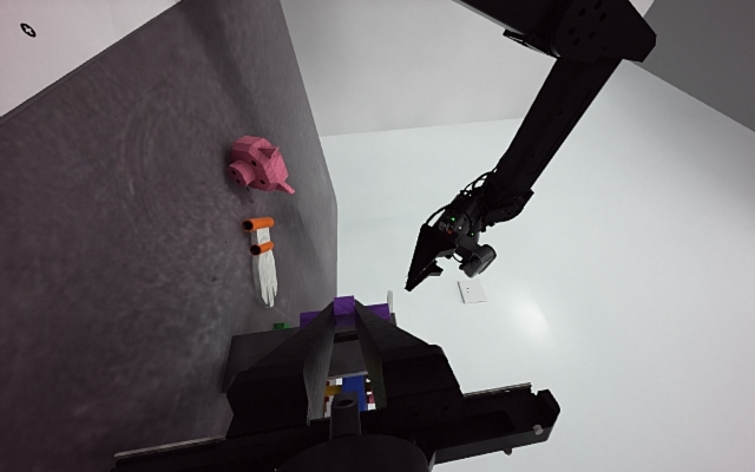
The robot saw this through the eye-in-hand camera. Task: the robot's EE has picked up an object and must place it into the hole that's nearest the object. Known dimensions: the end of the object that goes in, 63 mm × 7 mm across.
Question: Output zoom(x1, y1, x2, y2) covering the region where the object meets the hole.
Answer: zoom(280, 270, 430, 420)
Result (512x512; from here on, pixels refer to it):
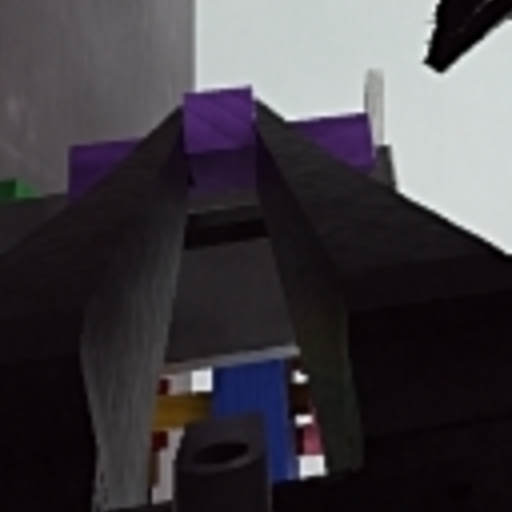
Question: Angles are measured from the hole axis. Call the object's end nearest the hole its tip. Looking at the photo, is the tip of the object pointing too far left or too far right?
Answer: It's pointing too far left.
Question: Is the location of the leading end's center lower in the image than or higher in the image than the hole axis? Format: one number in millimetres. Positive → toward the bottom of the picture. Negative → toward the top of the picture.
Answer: -4.5
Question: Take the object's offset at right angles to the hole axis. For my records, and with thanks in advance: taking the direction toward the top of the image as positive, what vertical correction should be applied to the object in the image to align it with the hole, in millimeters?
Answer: -4.5 mm
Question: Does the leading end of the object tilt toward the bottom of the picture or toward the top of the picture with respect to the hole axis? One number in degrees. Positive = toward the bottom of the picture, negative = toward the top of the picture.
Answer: 0
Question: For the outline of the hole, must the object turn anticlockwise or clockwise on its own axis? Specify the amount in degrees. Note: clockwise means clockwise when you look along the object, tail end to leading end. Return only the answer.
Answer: 0°
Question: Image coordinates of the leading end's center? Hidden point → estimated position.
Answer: [231, 204]
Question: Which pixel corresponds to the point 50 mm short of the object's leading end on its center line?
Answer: [225, 158]
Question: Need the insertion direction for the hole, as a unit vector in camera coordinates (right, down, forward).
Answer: [0.05, 0.55, 0.83]
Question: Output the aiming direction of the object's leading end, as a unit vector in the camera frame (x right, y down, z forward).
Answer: [-0.08, 0.54, 0.83]
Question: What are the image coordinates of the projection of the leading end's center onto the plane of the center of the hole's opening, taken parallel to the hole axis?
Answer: [235, 210]
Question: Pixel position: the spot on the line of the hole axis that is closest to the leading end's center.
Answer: [207, 222]
